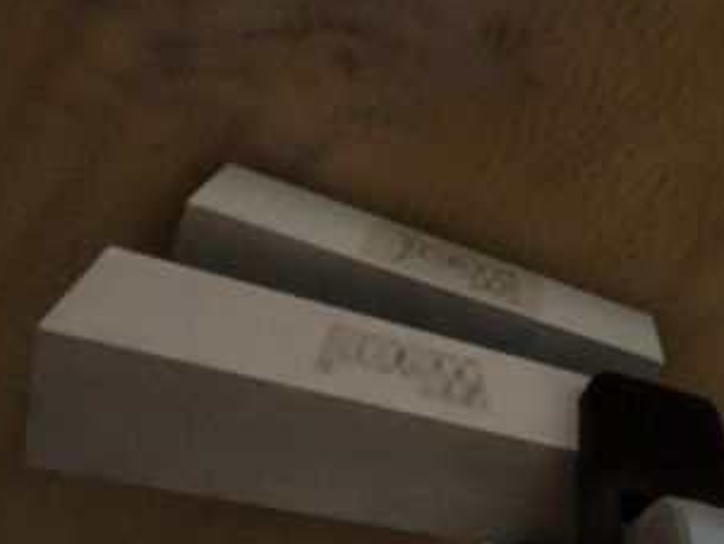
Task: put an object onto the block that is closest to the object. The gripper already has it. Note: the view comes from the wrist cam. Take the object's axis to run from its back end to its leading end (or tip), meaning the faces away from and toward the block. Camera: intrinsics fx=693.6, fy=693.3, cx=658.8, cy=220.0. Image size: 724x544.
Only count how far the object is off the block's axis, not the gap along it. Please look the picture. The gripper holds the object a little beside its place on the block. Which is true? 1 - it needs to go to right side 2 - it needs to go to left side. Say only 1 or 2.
1
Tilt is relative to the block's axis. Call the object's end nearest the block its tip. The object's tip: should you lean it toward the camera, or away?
away
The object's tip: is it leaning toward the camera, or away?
toward
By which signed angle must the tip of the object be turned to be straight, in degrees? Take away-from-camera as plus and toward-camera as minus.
+8°
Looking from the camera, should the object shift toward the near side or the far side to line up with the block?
Near side
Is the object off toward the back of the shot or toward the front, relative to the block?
Toward the back
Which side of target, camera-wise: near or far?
Far.
